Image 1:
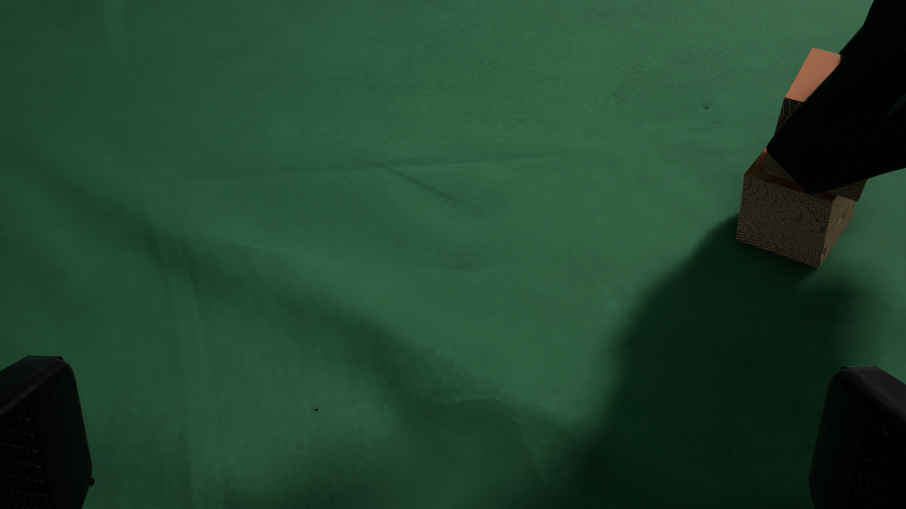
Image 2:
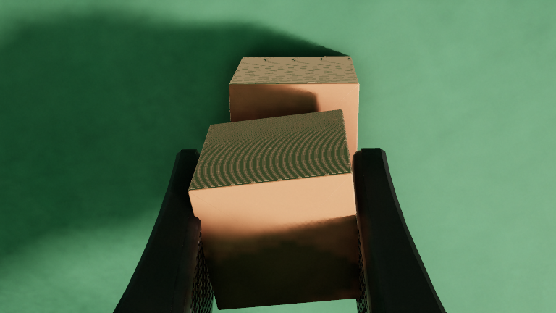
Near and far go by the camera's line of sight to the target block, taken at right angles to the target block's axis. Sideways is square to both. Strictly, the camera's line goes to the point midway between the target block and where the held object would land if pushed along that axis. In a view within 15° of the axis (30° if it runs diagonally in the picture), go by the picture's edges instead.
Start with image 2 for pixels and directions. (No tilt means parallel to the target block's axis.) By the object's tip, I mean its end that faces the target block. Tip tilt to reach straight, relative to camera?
6° away from the camera.
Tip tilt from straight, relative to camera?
6° toward the camera.
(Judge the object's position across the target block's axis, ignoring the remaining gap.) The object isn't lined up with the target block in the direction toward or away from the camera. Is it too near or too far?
Too far
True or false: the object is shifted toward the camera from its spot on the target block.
False
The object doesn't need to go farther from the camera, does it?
No, it doesn't.
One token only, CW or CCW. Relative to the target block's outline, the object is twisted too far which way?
CCW
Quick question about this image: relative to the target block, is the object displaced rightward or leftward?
It's displaced leftward.
